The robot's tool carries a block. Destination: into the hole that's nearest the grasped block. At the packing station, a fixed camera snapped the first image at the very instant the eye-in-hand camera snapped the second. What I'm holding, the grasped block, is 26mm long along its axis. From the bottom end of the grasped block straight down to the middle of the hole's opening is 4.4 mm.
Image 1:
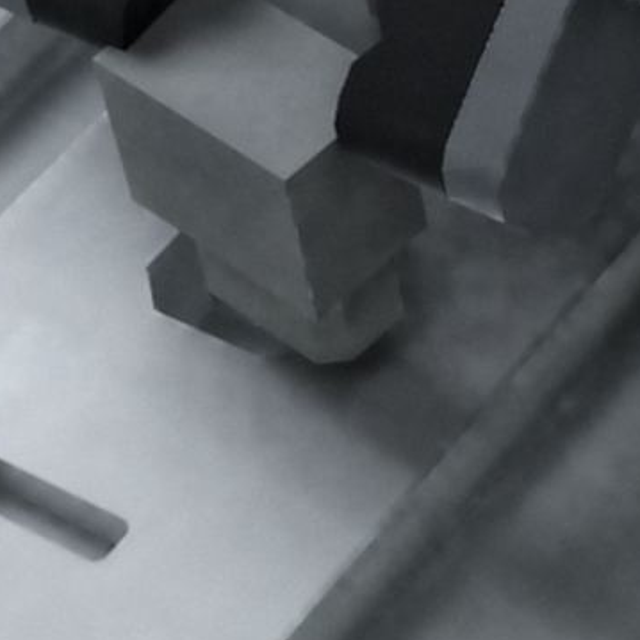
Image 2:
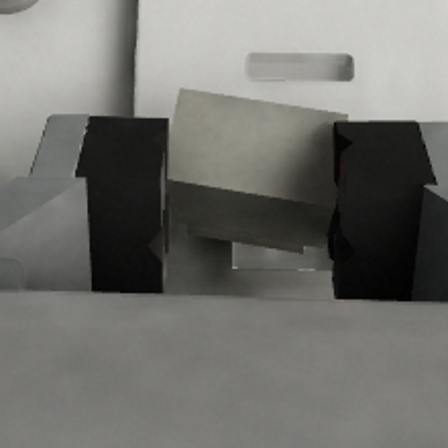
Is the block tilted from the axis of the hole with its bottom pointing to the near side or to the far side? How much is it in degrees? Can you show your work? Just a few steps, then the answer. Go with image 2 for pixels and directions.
If it were straight, the block would be seen about 16° from end-on
It's seen about 19° from end-on
Its top leans 19 - 16 = 3° to the far side, so its bottom points to the near side
Answer: 3° to the near side

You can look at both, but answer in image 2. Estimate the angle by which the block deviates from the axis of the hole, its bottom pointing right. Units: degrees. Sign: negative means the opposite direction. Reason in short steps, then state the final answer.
Bottom at [249, 217]
20 mm back along its center line: [253, 165]
If it were straight, that would be at [257, 173]
The difference has a component of 5.7 px left
At about 7.99 px/mm, that's 5.7 / 7.99 = 0.7 mm
Its top leans asin(0.7 / 20) = 2° that way, so its bottom points right
Answer: +2

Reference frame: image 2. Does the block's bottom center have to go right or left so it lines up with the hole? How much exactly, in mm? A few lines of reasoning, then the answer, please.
Bottom at [249, 217], hole at [296, 235]
Gap along the axis ≈ 4.4 mm
Pushed straight in, it lands at [247, 225]
Its miss has a component of 49.7 px left
Scale that way ≈ 6.92 px/mm
Offset = 49.7 / 6.92 = 7.2 mm
Answer: 7.2 mm right
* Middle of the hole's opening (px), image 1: [244, 293]
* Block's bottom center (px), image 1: [296, 296]
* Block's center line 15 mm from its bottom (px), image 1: [267, 171]
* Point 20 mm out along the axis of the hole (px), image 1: [207, 118]
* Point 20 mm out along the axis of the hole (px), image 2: [310, 194]
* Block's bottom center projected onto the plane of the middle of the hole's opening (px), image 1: [304, 333]
